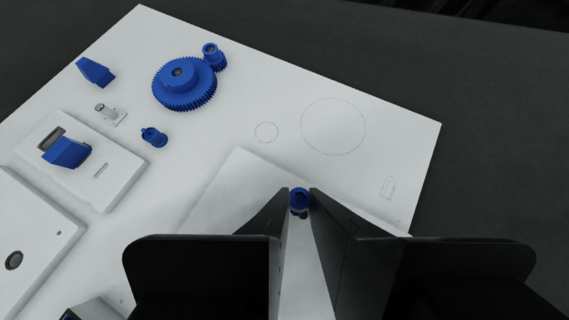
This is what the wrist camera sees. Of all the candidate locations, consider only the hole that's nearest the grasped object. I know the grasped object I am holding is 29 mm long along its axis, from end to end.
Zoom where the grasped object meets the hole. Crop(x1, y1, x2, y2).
crop(240, 150, 340, 250)
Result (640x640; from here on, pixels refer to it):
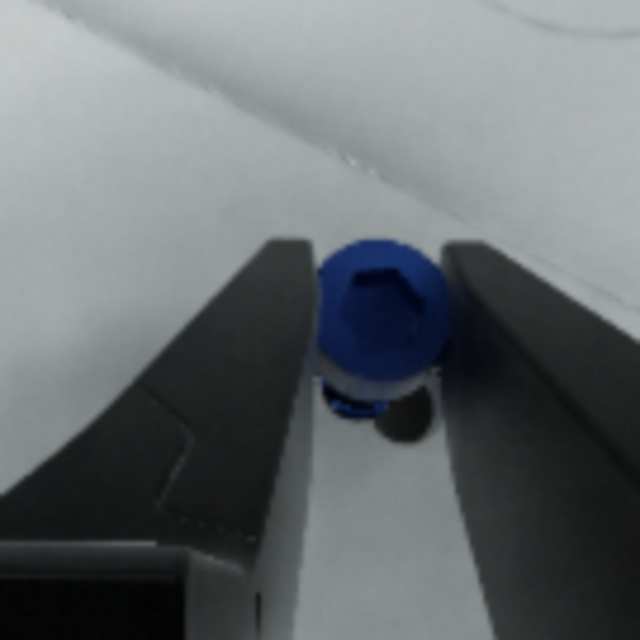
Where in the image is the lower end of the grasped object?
(357, 382)
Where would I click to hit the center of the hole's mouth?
(405, 403)
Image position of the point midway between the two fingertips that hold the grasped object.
(359, 292)
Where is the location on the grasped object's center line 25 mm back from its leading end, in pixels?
(377, 317)
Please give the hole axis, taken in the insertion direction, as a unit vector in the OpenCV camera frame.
[0.03, 0.33, 0.94]
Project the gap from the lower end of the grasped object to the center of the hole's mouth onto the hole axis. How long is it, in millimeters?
Unclear from nearly end-on: roughly 0 to 11 mm. A side view would help.
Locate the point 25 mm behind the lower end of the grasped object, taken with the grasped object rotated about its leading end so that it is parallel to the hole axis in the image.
(364, 360)
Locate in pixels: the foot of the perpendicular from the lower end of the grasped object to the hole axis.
(411, 397)
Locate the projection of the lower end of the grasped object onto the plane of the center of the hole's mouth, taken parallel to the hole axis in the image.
(354, 388)
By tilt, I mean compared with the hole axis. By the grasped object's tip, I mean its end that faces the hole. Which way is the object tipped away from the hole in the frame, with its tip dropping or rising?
dropping
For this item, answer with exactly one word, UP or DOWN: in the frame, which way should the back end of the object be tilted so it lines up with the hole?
DOWN
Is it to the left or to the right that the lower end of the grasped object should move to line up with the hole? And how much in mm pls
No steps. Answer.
Right, 5.8 mm
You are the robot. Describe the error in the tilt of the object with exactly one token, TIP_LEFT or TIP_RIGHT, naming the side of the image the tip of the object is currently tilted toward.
TIP_LEFT
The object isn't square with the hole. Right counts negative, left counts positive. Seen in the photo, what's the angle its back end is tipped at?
-2.9°
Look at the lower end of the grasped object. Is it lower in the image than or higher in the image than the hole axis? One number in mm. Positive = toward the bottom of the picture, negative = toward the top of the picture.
-1.6
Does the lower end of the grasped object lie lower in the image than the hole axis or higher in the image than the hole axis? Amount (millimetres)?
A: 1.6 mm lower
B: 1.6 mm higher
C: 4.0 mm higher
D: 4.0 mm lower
B
